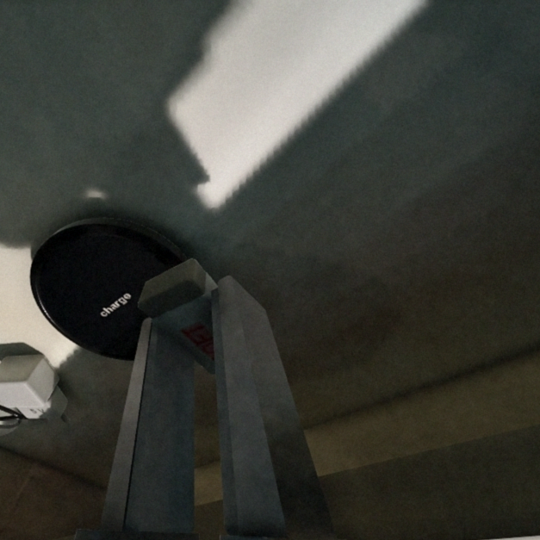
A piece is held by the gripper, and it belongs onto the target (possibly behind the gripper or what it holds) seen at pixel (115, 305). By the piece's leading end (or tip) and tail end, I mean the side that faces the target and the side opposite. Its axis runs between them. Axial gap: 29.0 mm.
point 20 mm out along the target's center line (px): [100, 334]
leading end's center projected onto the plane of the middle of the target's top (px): [206, 265]
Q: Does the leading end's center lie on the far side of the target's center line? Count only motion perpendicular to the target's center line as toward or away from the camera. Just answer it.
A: no
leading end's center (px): [202, 309]
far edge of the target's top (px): [103, 357]
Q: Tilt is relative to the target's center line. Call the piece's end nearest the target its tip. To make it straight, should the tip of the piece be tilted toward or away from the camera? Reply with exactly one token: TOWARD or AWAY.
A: AWAY
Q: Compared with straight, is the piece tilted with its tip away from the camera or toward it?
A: It's tilted with its tip toward the camera.
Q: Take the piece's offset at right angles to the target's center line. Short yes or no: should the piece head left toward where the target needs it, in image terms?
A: Yes
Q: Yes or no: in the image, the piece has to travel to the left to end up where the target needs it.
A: Yes
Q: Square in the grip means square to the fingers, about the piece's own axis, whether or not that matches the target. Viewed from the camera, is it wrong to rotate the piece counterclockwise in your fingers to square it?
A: No
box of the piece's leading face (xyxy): [143, 254, 257, 350]
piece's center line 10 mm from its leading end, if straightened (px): [201, 330]
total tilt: 3°
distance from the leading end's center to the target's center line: 52.2 mm
